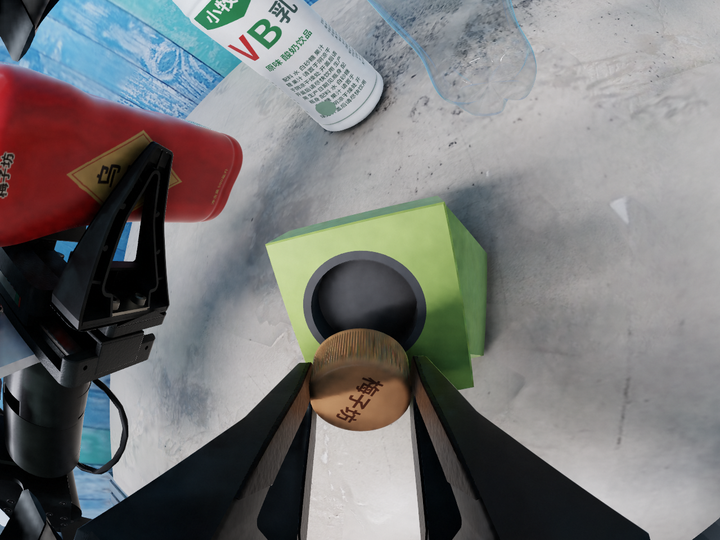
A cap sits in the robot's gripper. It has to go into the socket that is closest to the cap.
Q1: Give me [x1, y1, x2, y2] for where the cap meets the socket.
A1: [170, 210, 500, 540]
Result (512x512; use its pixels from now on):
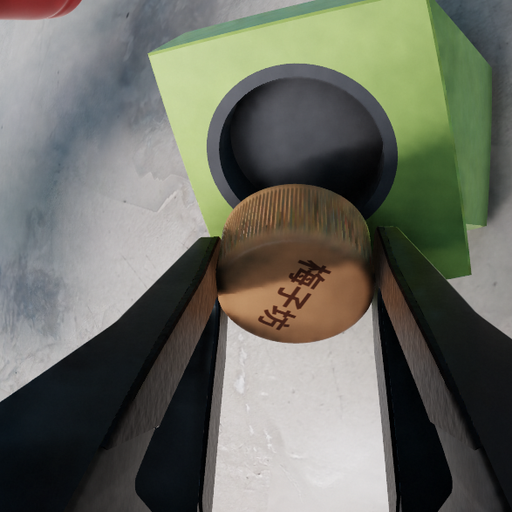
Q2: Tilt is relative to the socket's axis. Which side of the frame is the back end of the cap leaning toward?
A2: Right
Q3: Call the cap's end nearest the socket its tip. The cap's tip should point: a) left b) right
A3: b
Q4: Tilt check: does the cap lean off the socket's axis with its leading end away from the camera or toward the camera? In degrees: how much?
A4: Toward, 4 degrees
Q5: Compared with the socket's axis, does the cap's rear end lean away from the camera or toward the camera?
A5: Away
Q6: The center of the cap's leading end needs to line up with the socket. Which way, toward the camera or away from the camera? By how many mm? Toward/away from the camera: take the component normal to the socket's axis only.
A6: Toward, 17 mm
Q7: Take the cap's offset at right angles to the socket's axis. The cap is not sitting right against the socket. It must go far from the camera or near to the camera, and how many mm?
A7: Near to the camera, by 17 mm.
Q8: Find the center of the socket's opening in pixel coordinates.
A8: [300, 158]
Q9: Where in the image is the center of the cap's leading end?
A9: [295, 244]
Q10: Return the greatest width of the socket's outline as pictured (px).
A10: 166 px
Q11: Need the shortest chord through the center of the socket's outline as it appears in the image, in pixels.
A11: 150 px
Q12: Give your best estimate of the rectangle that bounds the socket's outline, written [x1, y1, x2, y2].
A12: [219, 77, 384, 229]
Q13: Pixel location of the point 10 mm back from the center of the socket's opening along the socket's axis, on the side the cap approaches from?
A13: [292, 180]
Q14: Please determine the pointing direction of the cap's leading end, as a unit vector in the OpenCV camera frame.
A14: [0.02, -0.39, 0.92]
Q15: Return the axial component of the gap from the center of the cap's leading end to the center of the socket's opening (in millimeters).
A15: 4 mm
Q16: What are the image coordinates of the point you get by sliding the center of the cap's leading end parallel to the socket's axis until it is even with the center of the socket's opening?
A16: [298, 233]
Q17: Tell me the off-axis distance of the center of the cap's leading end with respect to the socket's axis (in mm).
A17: 17 mm
